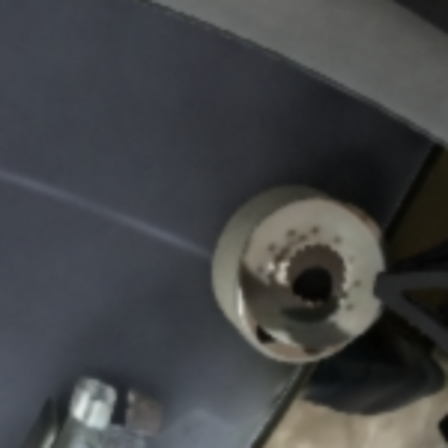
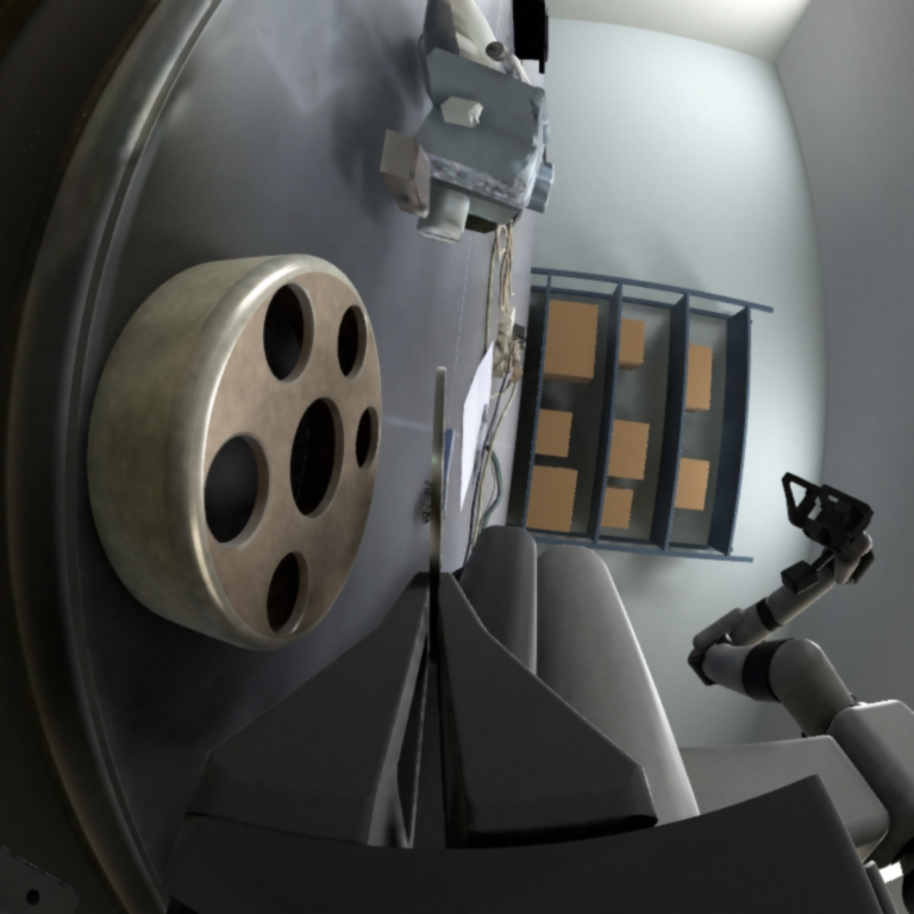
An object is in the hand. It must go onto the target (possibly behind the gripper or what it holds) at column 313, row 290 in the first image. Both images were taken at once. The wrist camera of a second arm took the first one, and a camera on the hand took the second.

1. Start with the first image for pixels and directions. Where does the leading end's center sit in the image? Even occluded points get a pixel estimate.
(317, 274)
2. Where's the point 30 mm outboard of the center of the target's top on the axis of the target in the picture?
(342, 319)
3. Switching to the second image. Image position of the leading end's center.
(434, 515)
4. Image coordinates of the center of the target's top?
(321, 458)
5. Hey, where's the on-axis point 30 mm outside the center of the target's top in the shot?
(432, 472)
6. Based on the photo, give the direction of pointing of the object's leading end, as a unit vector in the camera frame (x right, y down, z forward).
[-1.00, -0.02, -0.03]
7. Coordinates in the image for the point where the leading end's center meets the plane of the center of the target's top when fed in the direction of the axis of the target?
(355, 503)
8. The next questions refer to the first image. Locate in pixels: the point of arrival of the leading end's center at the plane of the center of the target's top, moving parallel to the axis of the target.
(290, 249)
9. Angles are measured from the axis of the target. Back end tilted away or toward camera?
toward
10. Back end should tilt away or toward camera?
away
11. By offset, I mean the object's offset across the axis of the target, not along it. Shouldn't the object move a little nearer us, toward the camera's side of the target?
No
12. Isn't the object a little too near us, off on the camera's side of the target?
Yes
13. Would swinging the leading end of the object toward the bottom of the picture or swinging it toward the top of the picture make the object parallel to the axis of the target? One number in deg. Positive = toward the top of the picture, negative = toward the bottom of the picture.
-7
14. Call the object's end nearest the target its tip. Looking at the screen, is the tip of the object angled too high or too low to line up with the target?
Too high
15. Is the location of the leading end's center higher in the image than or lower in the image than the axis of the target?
higher
